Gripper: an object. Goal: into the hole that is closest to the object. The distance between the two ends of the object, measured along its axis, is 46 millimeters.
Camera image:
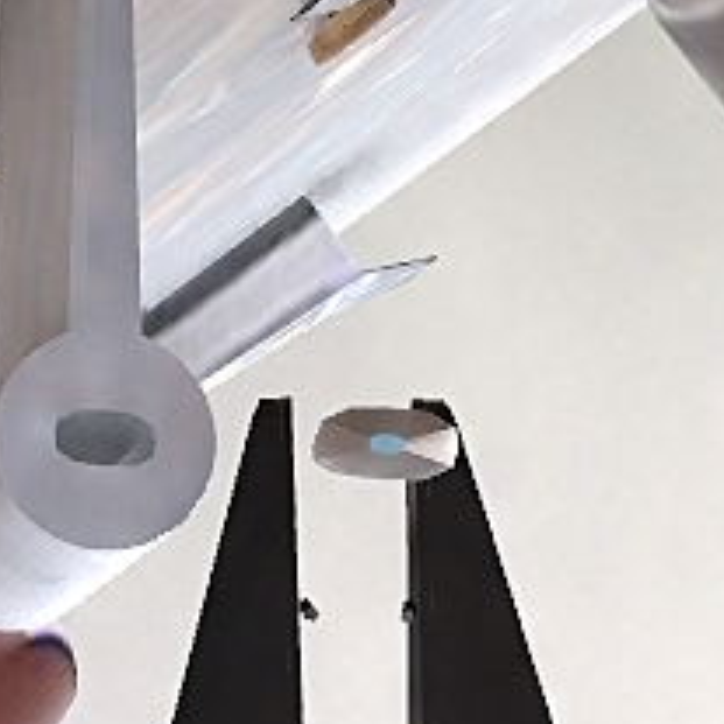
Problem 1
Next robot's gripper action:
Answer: Swing the object's tail end 15° to the right and 11° toward the top of the picture, pivoting on its leading end. Move the object 8 mm to the left and 5 mm toward the top of the picture. Then push it straight in.
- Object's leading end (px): (360, 451)
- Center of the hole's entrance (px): (105, 438)
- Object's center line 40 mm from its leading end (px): (380, 441)
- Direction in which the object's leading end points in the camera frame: [-0.04, 0.05, 1.00]
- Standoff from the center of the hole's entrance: 23 mm
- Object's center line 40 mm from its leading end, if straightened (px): (700, 221)
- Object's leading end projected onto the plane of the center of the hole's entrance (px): (243, 530)
